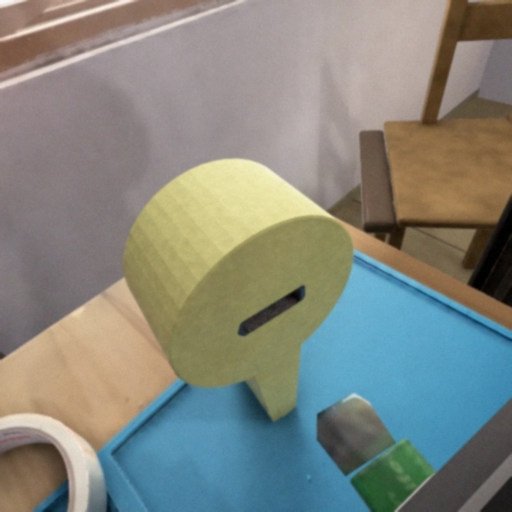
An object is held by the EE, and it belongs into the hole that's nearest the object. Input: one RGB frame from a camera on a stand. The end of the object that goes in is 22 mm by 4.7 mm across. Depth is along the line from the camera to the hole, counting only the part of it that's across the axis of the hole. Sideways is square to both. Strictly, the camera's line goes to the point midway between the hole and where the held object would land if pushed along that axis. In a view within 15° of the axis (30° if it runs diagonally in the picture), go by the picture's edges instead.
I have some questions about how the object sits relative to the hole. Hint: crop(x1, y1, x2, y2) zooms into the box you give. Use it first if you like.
crop(150, 230, 420, 500)
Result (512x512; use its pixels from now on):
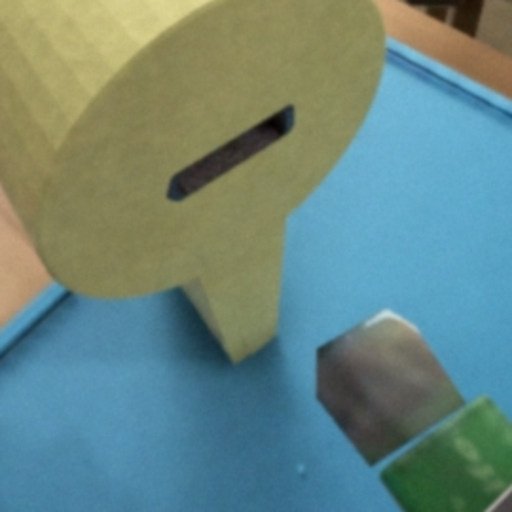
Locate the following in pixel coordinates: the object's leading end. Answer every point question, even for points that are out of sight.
[345, 327]
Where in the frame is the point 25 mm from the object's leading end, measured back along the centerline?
[457, 472]
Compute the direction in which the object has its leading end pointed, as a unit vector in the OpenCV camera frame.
[-0.56, -0.66, 0.50]
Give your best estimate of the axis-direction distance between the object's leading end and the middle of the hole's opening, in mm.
33 mm
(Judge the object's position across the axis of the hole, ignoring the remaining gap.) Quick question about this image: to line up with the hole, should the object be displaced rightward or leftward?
It should be displaced rightward.
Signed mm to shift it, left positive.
-4 mm
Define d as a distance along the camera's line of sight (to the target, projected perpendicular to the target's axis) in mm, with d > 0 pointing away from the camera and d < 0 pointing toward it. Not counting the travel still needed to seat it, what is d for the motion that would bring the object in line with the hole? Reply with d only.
-10
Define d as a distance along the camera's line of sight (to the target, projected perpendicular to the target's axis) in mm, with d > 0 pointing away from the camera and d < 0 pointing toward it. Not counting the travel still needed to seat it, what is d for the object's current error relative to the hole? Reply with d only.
10
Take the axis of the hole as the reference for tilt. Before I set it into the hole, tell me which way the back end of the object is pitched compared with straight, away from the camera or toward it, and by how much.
Away from the camera by 7.9°
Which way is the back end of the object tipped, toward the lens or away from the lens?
Away from the lens
